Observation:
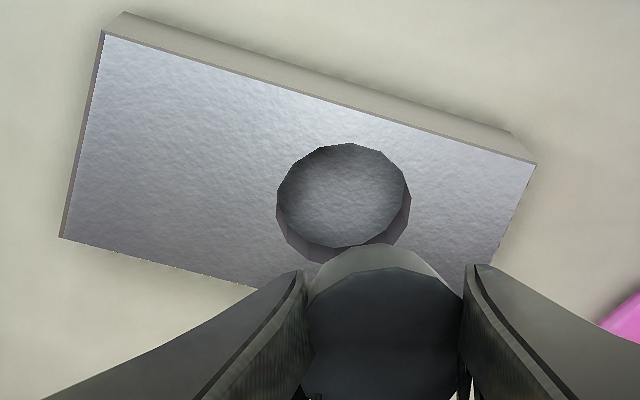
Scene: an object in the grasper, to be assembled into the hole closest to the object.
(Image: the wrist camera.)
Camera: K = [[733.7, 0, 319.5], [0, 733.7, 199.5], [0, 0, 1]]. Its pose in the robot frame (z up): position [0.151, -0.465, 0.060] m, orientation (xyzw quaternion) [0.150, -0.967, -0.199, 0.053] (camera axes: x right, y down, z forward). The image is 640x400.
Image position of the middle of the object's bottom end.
[373, 301]
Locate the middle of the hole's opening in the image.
[343, 207]
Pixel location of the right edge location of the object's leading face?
[442, 288]
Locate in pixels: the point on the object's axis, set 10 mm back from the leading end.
[382, 343]
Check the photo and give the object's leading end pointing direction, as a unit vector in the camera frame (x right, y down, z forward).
[-0.04, -0.38, 0.92]
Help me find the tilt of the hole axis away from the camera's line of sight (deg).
24.6 degrees
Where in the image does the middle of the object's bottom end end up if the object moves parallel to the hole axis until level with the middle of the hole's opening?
[358, 229]
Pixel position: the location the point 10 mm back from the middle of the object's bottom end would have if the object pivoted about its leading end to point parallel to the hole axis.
[382, 344]
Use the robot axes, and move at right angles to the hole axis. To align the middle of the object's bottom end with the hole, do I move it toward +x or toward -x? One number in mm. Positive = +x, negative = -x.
+3.6
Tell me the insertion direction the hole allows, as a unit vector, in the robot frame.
[0.00, 0.00, -1.00]
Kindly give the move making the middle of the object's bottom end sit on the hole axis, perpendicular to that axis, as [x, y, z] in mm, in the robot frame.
[3.6, -3.1, 0.0]
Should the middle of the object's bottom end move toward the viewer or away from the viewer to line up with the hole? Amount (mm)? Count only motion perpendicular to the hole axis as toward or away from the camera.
Toward, 4.4 mm
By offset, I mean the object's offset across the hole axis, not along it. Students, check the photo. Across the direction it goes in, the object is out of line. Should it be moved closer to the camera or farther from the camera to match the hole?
Closer
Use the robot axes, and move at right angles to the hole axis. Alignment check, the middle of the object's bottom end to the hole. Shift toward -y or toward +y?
-y
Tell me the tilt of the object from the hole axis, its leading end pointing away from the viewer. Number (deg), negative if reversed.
+1.2
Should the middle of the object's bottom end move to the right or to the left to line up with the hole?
Left
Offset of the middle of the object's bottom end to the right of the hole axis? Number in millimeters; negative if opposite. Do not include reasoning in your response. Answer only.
+1.7
